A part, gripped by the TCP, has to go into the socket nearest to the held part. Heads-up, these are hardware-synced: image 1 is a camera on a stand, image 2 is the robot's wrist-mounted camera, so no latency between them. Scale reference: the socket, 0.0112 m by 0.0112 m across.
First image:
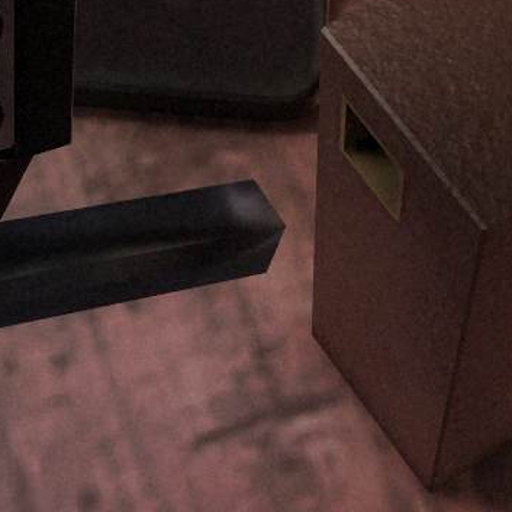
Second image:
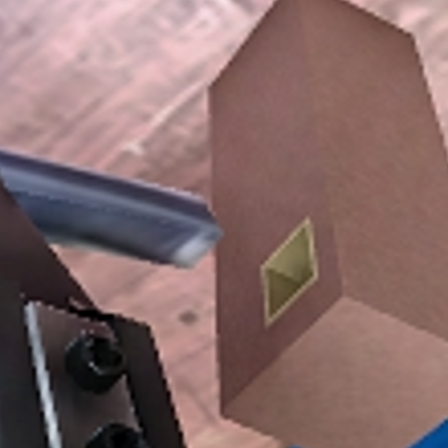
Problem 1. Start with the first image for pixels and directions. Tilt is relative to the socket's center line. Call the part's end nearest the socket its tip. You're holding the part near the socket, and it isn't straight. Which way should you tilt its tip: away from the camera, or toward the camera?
toward
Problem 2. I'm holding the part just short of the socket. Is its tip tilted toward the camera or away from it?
Away from the camera.
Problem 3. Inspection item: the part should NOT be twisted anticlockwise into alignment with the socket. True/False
True
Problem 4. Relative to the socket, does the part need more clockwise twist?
Yes.
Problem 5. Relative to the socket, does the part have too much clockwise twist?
No.
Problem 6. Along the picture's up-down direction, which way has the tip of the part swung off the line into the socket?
Downward
